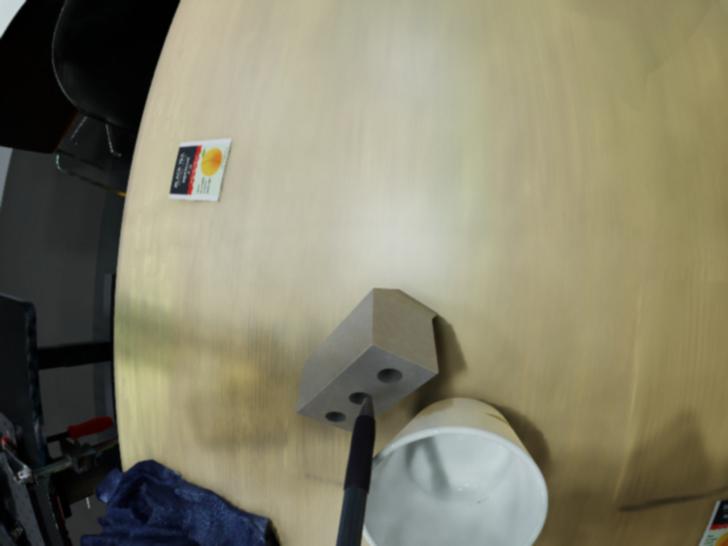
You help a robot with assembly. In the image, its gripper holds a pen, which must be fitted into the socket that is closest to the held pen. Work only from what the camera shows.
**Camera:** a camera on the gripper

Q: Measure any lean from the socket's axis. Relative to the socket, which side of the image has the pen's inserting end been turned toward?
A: Right
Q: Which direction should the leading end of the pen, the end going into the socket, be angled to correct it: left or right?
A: left
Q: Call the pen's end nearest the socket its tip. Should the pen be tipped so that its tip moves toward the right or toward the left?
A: Its tip should move toward the left.
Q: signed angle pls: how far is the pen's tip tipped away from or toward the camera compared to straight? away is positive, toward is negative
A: +8°
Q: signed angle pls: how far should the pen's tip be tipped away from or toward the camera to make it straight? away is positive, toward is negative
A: -8°
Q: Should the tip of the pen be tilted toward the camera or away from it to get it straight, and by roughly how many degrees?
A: Toward the camera, 8°
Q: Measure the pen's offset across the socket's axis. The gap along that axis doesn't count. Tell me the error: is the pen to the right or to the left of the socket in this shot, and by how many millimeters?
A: To the right, 4.1 millimeters
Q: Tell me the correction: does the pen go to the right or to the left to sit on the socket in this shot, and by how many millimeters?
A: To the left, 4.1 millimeters
